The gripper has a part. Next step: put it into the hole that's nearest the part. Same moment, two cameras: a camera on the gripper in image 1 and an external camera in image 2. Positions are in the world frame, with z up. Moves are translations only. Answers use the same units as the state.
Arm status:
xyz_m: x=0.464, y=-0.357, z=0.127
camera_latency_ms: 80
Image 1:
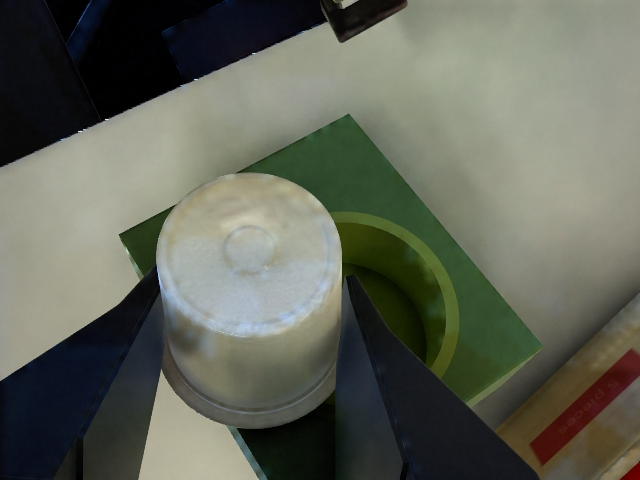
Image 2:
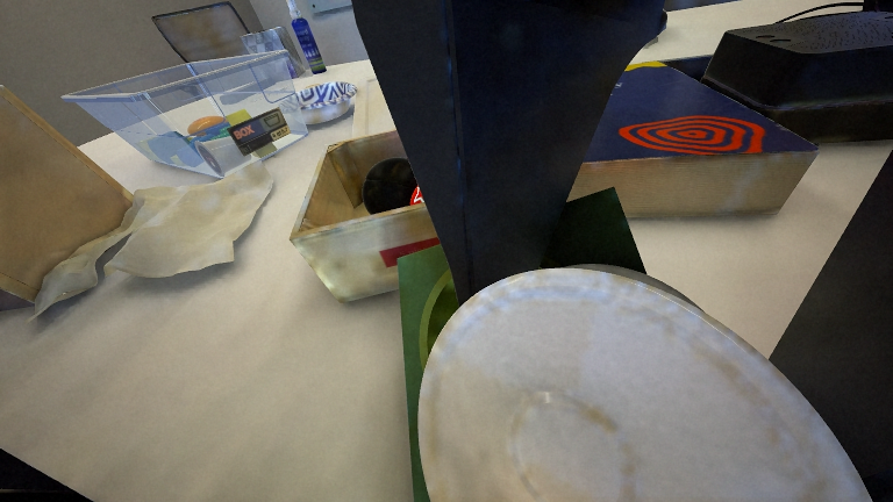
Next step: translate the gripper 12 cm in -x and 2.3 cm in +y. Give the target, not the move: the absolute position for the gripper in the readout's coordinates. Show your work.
Now at x=0.464, y=-0.357, z=0.127
Move by x=-0.120, y=0.023, z=0.000
x: 0.464 - 0.120 = 0.344
y: -0.357 + 0.023 = -0.334
z: 0.127 + 0.000 = 0.127
Answer: x=0.344, y=-0.334, z=0.127
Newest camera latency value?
80 ms
